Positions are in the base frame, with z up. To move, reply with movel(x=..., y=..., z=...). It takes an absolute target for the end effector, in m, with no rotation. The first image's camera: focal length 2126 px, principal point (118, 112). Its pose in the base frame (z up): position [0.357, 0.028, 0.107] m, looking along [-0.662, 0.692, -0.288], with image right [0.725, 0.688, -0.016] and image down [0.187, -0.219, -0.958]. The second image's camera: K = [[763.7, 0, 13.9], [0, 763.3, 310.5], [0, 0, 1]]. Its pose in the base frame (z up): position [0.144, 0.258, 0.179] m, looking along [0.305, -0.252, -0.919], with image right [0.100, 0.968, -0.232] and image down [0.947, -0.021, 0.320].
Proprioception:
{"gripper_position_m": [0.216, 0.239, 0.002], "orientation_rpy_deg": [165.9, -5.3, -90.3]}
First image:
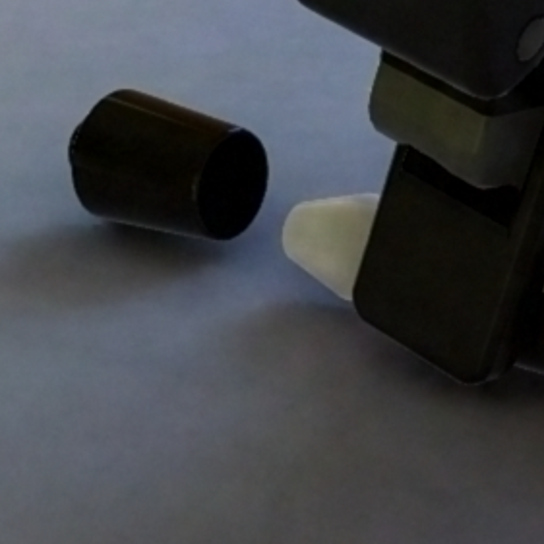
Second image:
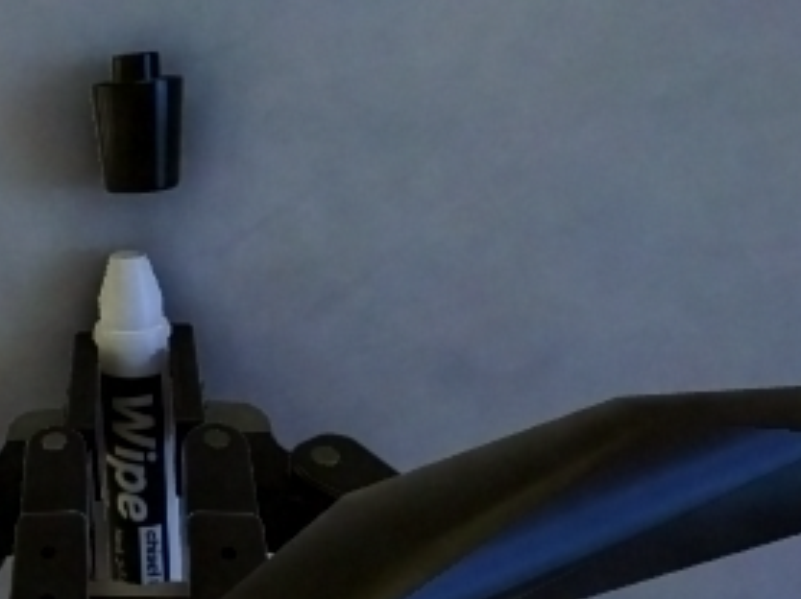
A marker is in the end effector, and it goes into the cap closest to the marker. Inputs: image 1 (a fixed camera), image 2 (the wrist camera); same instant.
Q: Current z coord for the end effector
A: 0.002 m
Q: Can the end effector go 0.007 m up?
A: movel(x=0.216, y=0.239, z=0.009)
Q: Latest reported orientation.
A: [165.9, -5.3, -90.3]
